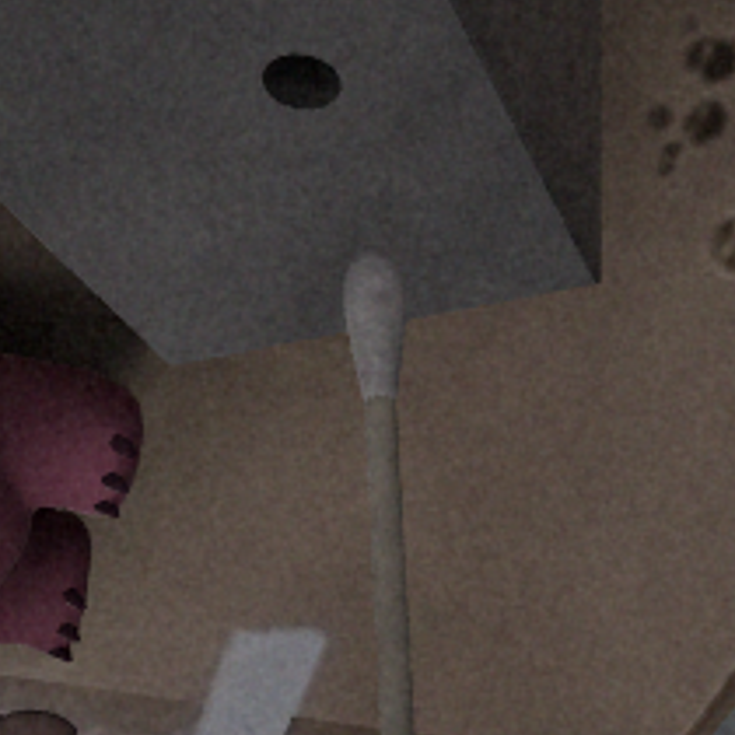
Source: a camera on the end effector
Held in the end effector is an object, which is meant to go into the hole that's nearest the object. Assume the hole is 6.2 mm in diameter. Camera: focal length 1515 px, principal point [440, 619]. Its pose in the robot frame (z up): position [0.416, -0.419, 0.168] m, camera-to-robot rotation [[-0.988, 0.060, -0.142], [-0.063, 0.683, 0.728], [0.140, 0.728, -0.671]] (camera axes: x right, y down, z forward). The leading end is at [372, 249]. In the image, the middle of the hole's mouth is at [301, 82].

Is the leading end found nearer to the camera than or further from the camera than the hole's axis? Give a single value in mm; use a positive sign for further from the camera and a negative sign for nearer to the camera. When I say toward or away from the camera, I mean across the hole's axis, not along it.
6.6
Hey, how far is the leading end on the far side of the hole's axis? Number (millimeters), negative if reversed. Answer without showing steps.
6.6
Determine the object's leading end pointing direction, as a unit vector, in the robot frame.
[-0.05, -0.37, -0.93]
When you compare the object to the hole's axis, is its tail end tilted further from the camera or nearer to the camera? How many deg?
1 degree further
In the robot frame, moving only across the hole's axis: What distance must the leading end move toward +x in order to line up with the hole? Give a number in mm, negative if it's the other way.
6.5
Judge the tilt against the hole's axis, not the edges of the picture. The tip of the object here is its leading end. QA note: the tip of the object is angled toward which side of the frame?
Left
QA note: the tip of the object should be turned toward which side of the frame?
Right
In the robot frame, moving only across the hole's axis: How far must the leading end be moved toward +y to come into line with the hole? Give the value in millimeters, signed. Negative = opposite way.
-6.6
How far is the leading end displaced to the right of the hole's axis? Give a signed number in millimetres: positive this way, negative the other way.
6.7
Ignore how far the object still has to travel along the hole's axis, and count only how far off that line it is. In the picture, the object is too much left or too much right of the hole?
Too much right
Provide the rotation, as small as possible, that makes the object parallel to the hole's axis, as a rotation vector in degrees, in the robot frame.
[1, 6, -2]
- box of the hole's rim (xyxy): [261, 54, 341, 109]
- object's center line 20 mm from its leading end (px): [384, 472]
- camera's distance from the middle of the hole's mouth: 12.7 cm
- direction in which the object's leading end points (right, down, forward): [-0.06, -0.93, 0.35]
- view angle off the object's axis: 55 degrees
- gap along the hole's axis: 10.2 mm
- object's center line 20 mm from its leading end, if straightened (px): [356, 470]
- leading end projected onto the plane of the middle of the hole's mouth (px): [379, 147]
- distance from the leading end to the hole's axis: 9.4 mm
